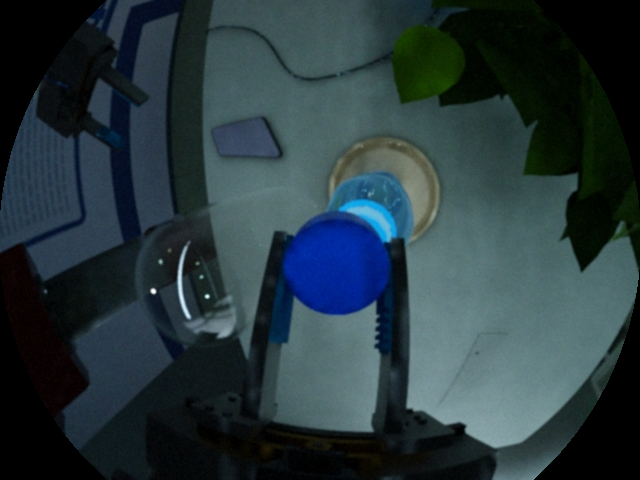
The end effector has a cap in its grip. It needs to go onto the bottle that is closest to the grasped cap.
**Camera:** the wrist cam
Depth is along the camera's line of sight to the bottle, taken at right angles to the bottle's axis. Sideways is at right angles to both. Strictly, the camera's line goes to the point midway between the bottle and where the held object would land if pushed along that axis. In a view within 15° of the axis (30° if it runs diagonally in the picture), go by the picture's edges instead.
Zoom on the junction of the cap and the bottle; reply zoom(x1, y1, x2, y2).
zoom(240, 150, 410, 320)
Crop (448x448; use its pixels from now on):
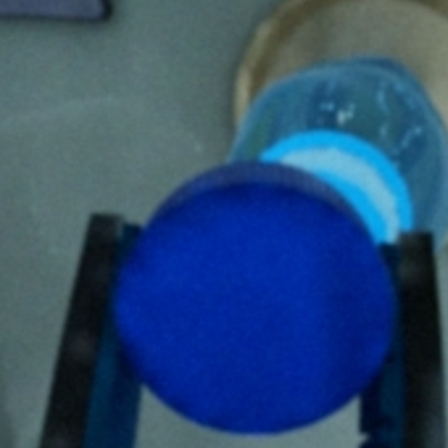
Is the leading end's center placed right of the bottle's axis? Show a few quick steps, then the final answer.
Leading end at (257, 274), bottle at (310, 247)
Gap along the axis ≈ 20.8 mm
Pushed straight on, it lands at (282, 235)
Its miss has a component of 30.1 px left
Scale that way ≈ 4.86 px/mm
Offset = 30.1 / 4.86 = 6.2 mm
Final answer: No
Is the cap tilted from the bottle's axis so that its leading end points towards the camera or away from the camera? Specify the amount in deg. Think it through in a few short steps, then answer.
Leading end at (257, 274)
20 mm back along its center line: (253, 326)
If it were straight, that would be at (223, 326)
The difference has a component of 13.7 px towards the camera
At about 5.92 px/mm, that's 13.7 / 5.92 = 2.3 mm
Its tail end leans asin(2.3 / 20) = 7° that way, so its leading end points away from the camera
Final answer: Away, 7°
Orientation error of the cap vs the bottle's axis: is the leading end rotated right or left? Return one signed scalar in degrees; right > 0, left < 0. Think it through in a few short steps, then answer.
Leading end at (257, 274)
20 mm back along its center line: (253, 326)
If it were straight, that would be at (223, 326)
The difference has a component of 26.1 px right
At about 6.99 px/mm, that's 26.1 / 6.99 = 3.7 mm
Its tail end leans asin(3.7 / 20) = 11° that way, so its leading end points left
Final answer: -11
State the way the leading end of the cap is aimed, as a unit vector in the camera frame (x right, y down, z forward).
[0.10, -0.31, 0.94]
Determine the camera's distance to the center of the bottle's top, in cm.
12.0 cm
